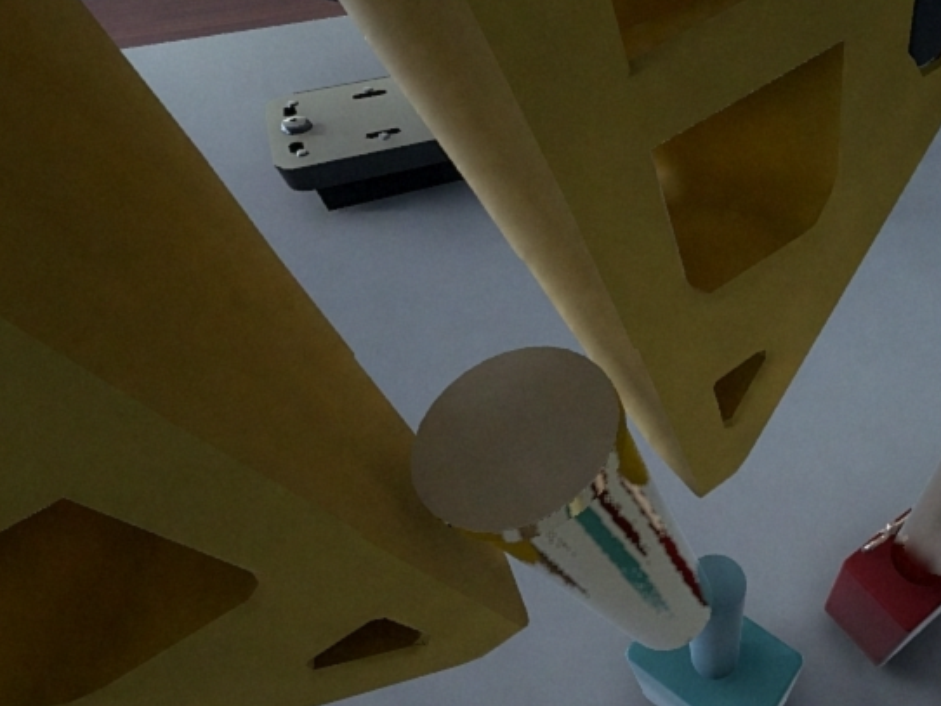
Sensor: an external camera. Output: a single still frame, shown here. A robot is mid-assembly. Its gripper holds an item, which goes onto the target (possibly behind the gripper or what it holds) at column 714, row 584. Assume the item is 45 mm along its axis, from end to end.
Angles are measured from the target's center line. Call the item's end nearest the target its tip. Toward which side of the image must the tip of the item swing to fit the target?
Left
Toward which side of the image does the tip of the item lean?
Right
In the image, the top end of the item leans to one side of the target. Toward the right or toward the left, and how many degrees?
Toward the left, 10°
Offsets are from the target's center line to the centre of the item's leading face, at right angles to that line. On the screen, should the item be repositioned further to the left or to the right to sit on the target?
It should be repositioned further to the right.
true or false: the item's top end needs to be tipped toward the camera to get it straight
false
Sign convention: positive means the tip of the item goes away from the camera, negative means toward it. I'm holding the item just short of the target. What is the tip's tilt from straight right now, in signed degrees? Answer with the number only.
4
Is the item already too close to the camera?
Yes
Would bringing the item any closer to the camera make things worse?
Yes
